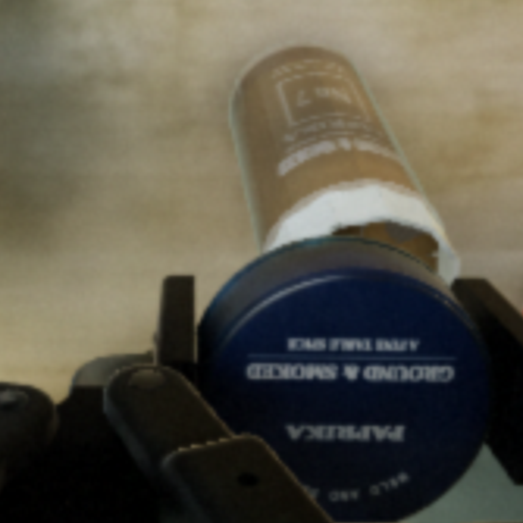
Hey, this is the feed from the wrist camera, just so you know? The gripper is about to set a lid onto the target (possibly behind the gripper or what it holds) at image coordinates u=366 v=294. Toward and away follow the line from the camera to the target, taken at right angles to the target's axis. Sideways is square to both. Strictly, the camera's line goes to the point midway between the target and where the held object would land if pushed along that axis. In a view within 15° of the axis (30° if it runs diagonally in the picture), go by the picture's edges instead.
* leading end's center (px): [329, 366]
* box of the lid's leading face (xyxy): [190, 234, 470, 485]
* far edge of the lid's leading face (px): [372, 477]
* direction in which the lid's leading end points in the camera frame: [-0.02, -0.33, 0.95]
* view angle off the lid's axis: 29°
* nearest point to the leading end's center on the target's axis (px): [420, 431]
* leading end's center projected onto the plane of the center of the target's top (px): [289, 233]

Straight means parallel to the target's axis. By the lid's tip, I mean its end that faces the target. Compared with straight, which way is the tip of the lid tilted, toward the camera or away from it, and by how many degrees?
Away from the camera, 16°

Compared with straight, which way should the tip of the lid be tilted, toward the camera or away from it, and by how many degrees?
Toward the camera, 16°

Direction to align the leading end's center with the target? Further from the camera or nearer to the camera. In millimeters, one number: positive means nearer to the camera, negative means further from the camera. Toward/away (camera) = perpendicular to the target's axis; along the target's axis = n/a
-24.6
